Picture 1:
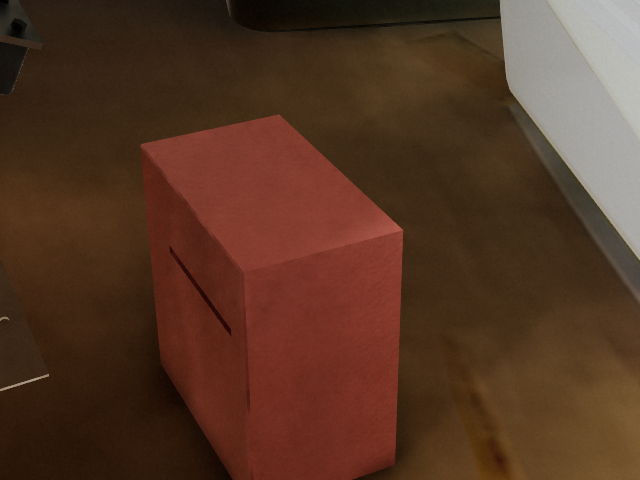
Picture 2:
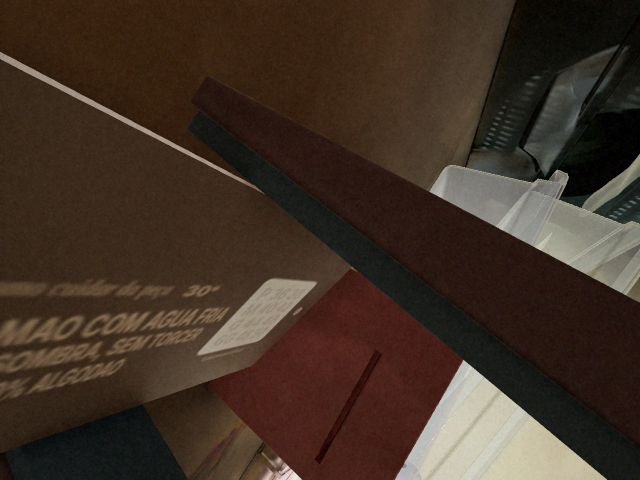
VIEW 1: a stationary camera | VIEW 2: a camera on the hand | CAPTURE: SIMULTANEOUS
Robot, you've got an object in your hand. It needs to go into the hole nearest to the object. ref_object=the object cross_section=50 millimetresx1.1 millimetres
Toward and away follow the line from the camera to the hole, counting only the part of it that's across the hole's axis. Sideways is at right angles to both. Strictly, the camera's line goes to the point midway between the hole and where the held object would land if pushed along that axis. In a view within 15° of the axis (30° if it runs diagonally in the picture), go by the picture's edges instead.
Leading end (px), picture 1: [24, 315]
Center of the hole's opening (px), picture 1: [198, 288]
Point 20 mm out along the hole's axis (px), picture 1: [135, 305]
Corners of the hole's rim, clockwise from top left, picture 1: [169, 244], [231, 329], [231, 337], [169, 252]
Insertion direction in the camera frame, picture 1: [0.90, -0.23, 0.37]
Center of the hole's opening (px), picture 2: [347, 407]
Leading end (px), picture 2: [307, 308]
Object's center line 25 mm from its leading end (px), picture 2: [255, 313]
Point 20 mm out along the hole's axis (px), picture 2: [330, 426]
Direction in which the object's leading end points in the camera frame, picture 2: [0.40, 0.15, 0.90]
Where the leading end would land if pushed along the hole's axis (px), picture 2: [353, 304]
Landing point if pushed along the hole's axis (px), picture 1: [162, 279]

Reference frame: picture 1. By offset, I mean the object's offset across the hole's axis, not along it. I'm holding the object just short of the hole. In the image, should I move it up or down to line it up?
down

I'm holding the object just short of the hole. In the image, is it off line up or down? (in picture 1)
up

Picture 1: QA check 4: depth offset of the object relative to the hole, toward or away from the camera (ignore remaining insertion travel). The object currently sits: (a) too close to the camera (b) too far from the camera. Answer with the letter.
b

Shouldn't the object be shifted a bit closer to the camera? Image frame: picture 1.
Yes

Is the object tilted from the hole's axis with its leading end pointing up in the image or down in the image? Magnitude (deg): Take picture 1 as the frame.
1° up

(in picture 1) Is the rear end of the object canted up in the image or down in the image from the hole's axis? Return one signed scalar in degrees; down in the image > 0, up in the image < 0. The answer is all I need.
1

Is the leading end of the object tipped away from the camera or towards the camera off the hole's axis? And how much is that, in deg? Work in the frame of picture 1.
0°

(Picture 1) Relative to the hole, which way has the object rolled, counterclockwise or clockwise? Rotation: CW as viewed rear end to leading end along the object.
Clockwise

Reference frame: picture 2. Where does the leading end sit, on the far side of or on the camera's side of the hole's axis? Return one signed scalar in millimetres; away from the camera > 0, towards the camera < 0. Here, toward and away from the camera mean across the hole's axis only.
-24

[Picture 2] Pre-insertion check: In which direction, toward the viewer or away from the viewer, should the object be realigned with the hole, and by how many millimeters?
Away from the viewer, 24 mm
